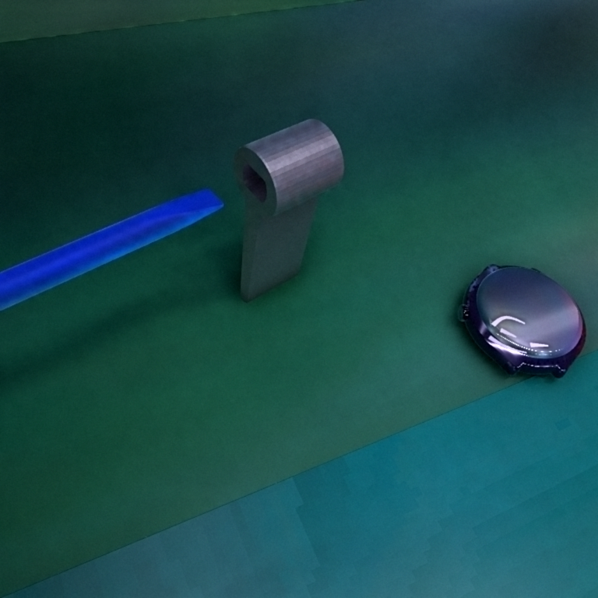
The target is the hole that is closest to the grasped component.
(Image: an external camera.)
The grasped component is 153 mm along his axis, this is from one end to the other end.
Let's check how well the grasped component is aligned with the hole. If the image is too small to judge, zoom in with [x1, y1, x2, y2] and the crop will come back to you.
[120, 120, 290, 290]
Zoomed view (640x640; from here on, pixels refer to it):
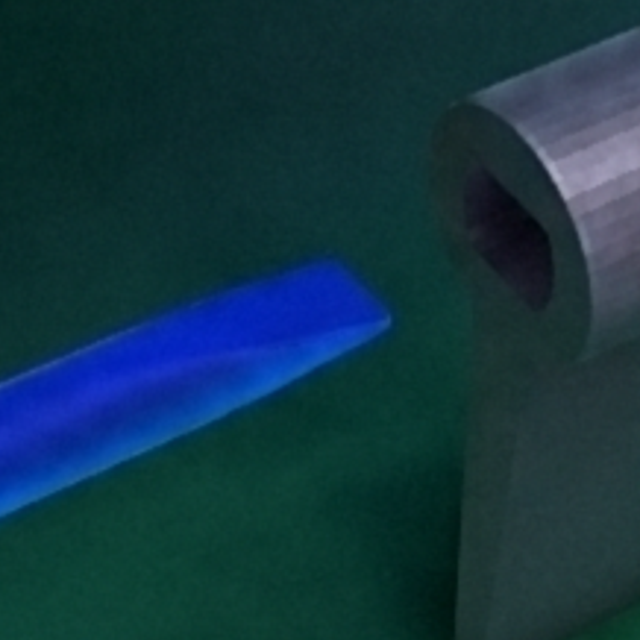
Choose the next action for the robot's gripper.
It's lined up and straight, so slide it straight in.
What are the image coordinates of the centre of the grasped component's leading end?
(363, 291)
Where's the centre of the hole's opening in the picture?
(507, 238)
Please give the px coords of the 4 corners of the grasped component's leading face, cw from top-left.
(333, 254), (394, 315), (394, 328), (333, 267)
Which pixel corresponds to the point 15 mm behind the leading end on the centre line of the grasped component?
(192, 366)
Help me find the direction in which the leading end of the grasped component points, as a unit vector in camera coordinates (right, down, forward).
[0.78, -0.44, 0.45]
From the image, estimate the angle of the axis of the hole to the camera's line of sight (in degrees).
62
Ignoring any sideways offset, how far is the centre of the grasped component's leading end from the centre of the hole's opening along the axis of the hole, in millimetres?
13.1 mm
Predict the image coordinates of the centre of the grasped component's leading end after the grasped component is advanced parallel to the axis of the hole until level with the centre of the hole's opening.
(503, 229)
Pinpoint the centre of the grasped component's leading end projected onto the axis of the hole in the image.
(368, 300)
